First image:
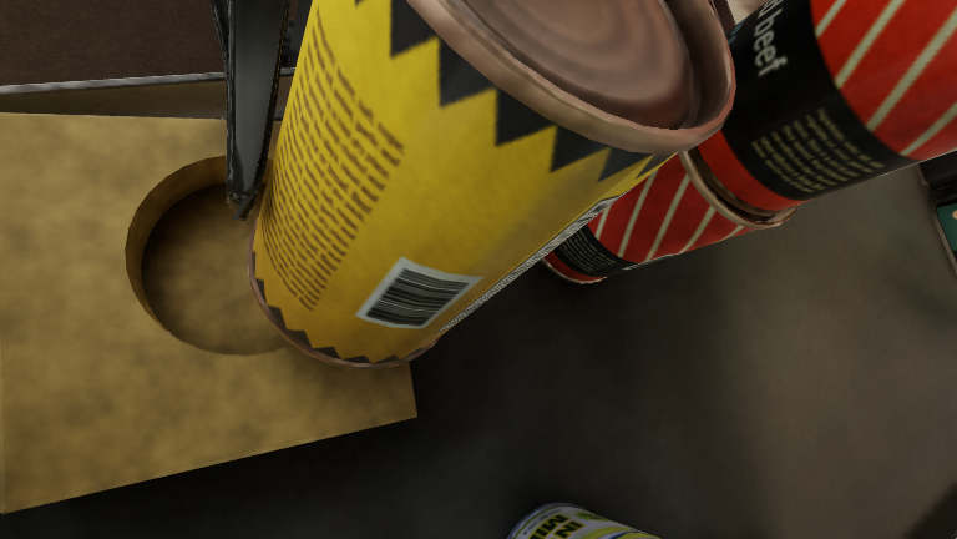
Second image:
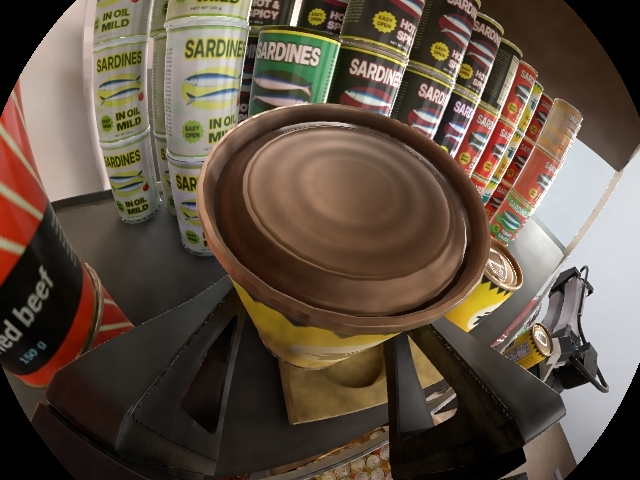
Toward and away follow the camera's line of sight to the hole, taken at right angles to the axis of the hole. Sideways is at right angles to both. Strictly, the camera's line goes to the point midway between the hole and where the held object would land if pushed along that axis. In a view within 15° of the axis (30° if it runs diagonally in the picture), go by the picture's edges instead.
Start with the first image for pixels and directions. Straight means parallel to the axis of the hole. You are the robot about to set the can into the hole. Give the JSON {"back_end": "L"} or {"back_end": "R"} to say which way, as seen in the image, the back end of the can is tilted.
{"back_end": "R"}
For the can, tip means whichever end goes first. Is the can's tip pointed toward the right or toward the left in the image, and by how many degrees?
Toward the left, 5°
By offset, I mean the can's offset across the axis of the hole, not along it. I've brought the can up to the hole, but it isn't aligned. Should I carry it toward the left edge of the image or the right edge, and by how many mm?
The left edge, 27.1 mm
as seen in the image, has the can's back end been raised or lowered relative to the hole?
it's been raised.
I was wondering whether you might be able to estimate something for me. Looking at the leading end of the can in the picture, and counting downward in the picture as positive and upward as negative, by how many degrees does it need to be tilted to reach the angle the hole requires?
-13°
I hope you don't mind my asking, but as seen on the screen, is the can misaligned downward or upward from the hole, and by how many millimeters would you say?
Downward, 5.4 mm
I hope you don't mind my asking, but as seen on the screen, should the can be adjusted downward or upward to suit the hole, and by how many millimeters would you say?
Upward, 5.4 mm
